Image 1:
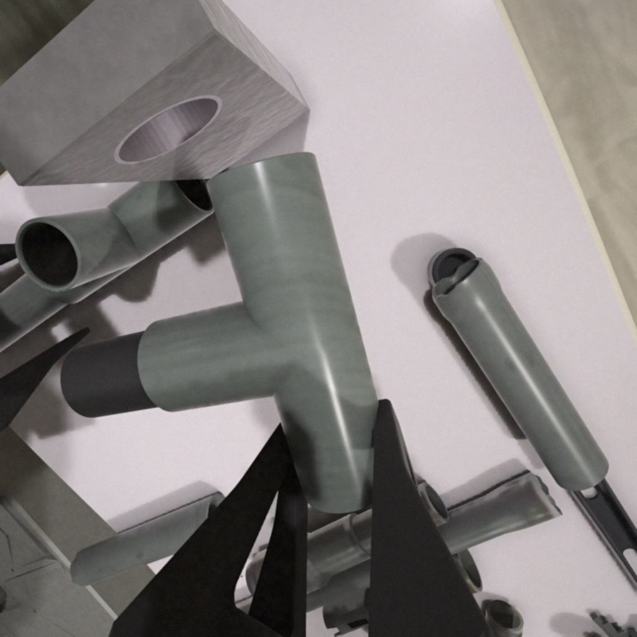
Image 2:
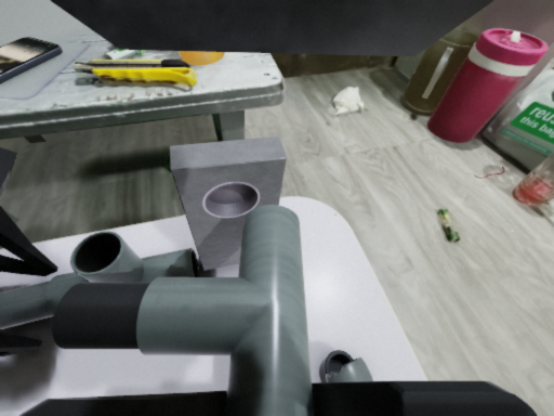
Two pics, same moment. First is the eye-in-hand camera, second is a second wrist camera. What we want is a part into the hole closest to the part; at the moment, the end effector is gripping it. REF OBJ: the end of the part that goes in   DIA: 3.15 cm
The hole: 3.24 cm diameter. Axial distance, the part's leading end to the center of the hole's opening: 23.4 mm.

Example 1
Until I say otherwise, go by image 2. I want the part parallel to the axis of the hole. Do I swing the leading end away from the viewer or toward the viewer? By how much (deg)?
6 degrees toward
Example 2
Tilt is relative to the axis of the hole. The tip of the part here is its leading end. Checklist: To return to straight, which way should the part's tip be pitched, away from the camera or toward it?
The tip should be pitched 6° toward the camera.
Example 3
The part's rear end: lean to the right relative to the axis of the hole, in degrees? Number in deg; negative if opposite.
-14
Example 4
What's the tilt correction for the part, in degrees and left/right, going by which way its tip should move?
14° left
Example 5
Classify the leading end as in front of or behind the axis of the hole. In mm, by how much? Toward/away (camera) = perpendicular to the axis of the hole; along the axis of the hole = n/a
2.4 mm in front
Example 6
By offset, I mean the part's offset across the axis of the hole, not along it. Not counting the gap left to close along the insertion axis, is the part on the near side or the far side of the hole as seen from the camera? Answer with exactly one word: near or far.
near
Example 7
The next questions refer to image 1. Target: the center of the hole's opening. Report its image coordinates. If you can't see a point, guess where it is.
(170, 131)
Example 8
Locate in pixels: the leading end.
(260, 169)
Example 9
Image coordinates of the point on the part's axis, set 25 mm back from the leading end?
(285, 255)
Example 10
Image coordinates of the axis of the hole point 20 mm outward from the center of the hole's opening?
(208, 193)
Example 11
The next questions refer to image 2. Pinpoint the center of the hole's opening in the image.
(232, 201)
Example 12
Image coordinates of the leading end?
(271, 222)
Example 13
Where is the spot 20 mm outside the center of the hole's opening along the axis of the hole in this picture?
(237, 228)
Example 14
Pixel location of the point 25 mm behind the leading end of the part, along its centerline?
(271, 261)
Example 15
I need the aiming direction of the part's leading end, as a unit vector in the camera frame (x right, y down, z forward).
[0.00, -0.76, 0.65]
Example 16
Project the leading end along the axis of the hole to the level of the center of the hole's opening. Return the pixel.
(262, 191)
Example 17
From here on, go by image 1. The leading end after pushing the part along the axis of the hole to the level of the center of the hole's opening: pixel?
(214, 90)
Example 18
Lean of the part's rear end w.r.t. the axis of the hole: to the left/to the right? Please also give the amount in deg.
15 degrees left
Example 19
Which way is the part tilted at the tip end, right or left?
Right
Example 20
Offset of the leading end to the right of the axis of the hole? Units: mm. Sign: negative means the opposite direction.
16.8
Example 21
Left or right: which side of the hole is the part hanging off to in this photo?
right
